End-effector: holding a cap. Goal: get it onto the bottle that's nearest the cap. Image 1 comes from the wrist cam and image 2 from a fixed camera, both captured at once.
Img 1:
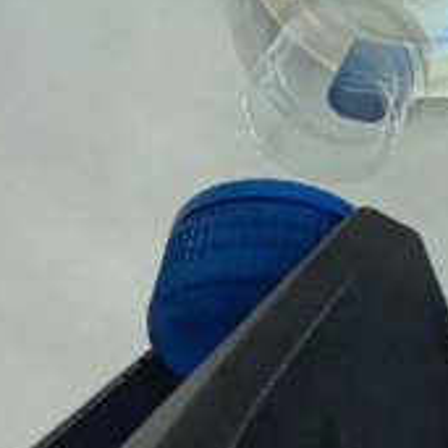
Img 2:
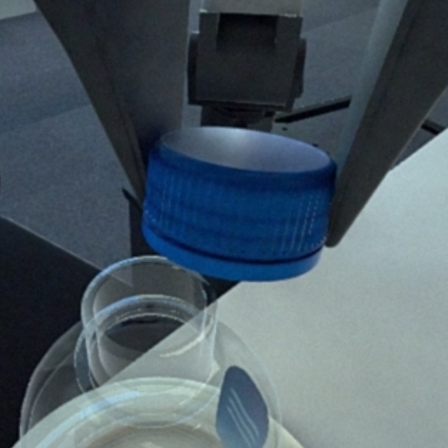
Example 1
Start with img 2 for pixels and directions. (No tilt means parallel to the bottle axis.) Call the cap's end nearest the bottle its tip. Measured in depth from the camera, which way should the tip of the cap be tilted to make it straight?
Away from the camera

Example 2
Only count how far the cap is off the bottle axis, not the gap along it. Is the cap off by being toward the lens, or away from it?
Away from the lens, 4.8 mm.

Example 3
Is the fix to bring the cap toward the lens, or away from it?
Toward the lens, 4.8 mm.

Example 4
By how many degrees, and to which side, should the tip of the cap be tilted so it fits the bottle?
4° to the right
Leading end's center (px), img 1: (275, 246)
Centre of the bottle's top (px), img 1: (317, 118)
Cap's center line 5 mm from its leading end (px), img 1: (271, 275)
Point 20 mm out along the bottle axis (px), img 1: (277, 199)
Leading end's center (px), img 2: (229, 235)
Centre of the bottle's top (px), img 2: (149, 302)
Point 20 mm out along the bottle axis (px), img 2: (148, 223)
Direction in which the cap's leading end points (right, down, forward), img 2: [-0.09, 0.91, 0.40]
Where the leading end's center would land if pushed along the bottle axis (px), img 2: (222, 289)
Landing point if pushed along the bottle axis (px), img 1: (302, 187)
